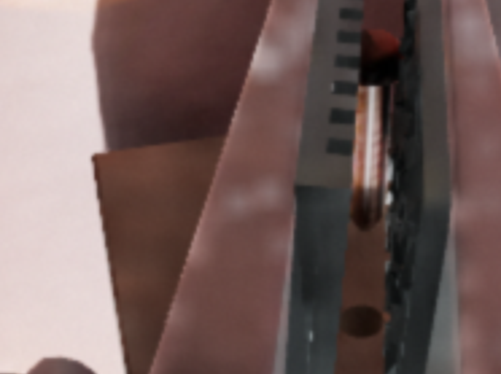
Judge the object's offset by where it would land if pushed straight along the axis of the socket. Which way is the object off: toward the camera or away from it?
Away from the camera, 2 mm.
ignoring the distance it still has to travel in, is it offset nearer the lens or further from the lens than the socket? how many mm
further from the lens, 2 mm
